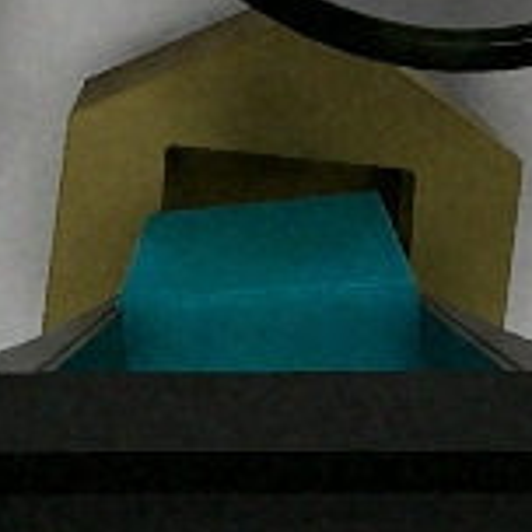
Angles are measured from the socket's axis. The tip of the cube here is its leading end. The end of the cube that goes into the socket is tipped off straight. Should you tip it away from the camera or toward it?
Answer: toward
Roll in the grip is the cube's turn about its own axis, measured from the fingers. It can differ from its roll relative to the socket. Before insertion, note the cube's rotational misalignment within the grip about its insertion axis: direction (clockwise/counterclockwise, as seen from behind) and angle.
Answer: Counterclockwise, 5°
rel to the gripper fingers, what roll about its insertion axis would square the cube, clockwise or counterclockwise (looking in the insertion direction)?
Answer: clockwise
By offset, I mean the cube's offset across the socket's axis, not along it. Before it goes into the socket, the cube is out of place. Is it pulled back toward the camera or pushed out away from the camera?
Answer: Pushed out
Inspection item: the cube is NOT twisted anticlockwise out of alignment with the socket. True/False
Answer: False
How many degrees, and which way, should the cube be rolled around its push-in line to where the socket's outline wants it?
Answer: 12° clockwise.
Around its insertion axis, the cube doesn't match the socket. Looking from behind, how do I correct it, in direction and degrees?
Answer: Clockwise by 12°
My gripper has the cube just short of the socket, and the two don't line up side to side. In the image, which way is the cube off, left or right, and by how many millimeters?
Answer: Left, 2.3 mm
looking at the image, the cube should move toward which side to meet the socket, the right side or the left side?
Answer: the right side
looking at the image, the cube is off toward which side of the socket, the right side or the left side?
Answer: the left side
